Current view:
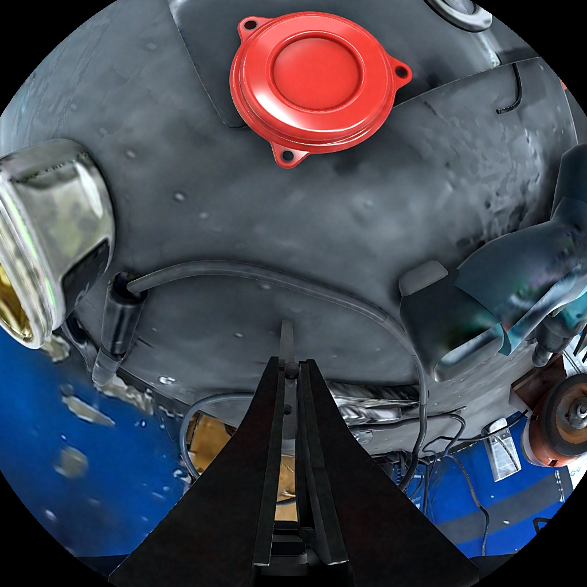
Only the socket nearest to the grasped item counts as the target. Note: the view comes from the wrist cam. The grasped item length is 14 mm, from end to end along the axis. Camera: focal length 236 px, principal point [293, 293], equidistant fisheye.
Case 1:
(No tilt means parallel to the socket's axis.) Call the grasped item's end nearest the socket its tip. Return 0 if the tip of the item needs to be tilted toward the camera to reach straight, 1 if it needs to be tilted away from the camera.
0
